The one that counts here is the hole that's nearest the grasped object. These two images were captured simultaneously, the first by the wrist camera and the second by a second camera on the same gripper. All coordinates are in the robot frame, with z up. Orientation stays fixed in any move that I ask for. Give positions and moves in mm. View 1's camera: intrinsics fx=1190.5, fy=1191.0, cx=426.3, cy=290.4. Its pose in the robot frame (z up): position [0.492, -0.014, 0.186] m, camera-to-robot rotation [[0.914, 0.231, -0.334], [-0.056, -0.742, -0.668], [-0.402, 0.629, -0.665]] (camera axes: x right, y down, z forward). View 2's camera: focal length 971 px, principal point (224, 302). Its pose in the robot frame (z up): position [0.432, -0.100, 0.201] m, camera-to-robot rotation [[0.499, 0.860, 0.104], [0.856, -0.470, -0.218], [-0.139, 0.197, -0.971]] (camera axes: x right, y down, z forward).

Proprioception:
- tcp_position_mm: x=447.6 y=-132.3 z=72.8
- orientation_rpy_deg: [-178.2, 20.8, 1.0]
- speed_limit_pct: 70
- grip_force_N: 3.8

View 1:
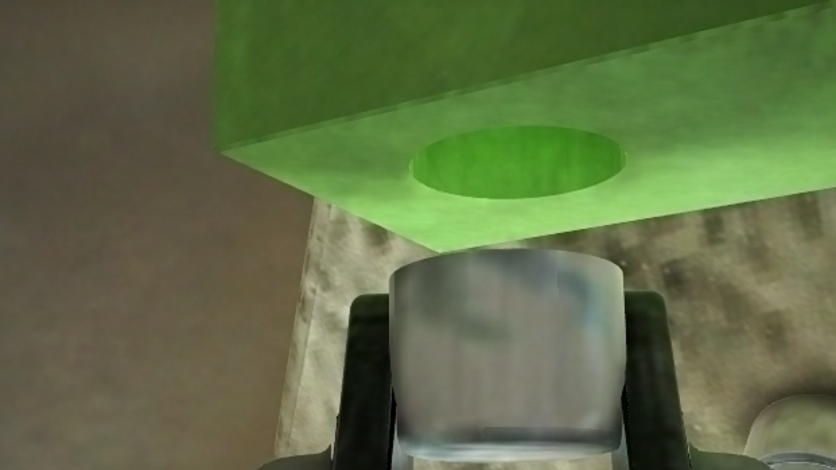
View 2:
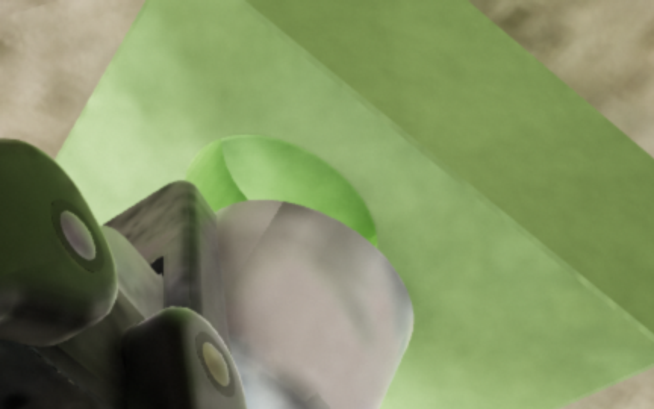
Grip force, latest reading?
3.8 N
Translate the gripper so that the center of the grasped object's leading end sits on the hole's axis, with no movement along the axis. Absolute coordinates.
x=446.5 y=-145.8 z=63.1
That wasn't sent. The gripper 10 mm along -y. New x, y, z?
x=447.6 y=-142.3 z=72.8
